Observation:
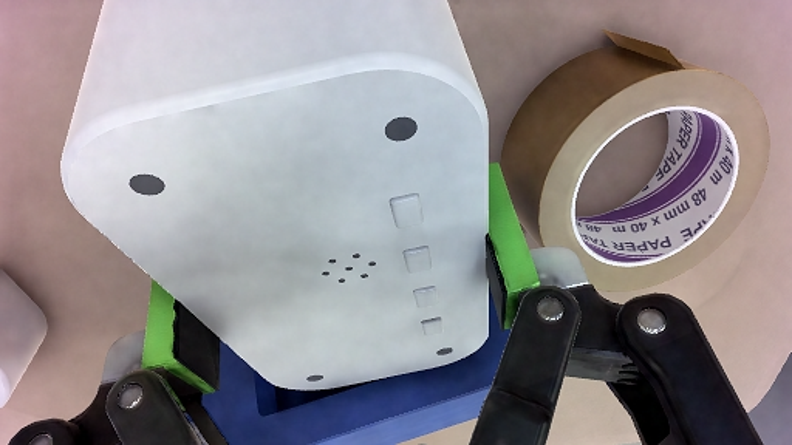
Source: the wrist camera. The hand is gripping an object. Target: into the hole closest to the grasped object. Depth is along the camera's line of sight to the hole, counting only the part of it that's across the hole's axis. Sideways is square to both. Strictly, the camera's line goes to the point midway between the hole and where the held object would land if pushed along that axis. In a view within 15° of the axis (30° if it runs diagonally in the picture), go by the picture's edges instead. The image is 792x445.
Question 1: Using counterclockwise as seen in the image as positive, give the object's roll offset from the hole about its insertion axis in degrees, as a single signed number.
-6.6
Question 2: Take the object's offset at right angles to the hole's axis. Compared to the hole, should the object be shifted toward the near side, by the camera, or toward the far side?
Toward the far side, 6 mm.
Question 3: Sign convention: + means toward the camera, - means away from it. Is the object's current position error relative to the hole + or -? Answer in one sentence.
The error is +.
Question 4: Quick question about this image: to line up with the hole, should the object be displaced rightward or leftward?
It should be displaced leftward.
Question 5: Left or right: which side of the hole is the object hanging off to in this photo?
right
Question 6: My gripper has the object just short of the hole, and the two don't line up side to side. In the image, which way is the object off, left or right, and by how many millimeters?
Right, 9 mm
